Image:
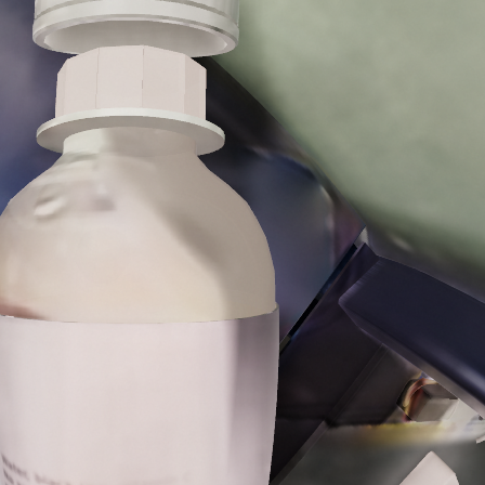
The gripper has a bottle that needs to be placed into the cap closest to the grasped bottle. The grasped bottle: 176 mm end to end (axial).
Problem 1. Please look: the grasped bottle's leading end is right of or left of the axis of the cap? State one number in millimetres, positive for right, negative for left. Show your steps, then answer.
Leading end at (132, 75), cap at (135, 41)
Gap along the axis ≈ 5.3 mm
Pushed straight in, it lands at (133, 54)
Its miss has a component of 1.6 px left
Scale that way ≈ 4.86 px/mm
Offset = 1.6 / 4.86 = 0.3 mm
So: -0.3
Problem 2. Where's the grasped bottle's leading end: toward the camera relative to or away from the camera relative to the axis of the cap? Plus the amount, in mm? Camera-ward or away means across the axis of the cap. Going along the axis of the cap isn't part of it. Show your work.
Leading end at (132, 75), cap at (135, 41)
Gap along the axis ≈ 5.3 mm
Pushed straight in, it lands at (133, 54)
Its miss has a component of 12.4 px away from the camera
Scale that way ≈ 0.87 px/mm
Offset = 12.4 / 0.87 = 14.3 mm
So: away, 14.3 mm
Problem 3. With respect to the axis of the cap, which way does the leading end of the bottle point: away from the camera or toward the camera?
away
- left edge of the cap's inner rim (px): (45, 43)
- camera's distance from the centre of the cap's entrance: 8.9 cm
